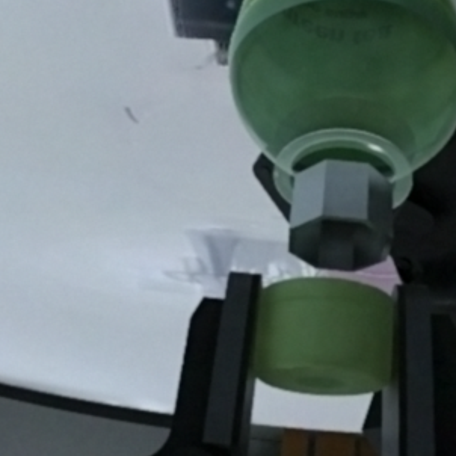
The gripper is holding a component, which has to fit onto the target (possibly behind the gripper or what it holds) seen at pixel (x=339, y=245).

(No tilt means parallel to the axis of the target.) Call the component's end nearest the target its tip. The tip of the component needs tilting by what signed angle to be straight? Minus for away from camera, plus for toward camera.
-6.1°
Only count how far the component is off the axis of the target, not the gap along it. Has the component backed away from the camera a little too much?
Yes
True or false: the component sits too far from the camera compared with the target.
True
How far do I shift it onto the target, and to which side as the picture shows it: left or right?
1.9 mm to the right
